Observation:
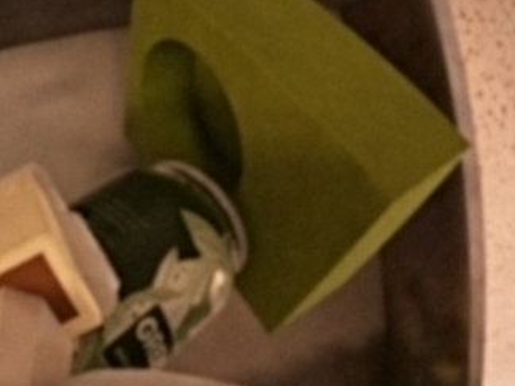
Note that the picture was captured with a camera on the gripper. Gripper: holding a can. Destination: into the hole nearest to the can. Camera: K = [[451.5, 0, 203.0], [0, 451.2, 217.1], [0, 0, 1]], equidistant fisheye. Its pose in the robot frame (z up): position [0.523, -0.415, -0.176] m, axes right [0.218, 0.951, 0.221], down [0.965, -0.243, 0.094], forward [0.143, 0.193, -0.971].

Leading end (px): [193, 220]
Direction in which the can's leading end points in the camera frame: [0.65, -0.52, 0.55]
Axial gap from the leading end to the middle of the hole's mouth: 8.1 mm
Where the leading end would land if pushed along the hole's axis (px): [209, 212]
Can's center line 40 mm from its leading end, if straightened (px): [106, 263]
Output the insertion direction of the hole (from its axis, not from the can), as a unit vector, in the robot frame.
[-0.15, 0.95, -0.27]
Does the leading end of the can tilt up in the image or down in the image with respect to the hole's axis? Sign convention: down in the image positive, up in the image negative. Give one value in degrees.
-9
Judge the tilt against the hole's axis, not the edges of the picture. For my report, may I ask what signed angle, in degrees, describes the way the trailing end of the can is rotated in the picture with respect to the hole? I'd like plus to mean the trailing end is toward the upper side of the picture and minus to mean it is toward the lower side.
-9°
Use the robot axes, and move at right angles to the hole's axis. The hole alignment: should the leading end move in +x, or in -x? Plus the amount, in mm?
-x, 36.4 mm
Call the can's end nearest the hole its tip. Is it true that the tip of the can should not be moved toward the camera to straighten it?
No
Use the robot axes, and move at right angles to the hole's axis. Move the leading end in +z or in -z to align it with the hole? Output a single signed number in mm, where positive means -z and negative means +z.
-7.5
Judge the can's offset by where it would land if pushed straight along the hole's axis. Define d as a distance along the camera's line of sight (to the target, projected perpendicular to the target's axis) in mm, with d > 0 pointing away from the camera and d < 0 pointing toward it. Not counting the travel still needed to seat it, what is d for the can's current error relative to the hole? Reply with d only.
10.6
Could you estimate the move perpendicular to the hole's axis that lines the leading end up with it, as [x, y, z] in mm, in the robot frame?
[-36.4, -3.6, 7.5]
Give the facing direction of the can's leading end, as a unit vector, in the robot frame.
[-0.28, 0.85, -0.44]
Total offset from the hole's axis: 37.4 mm
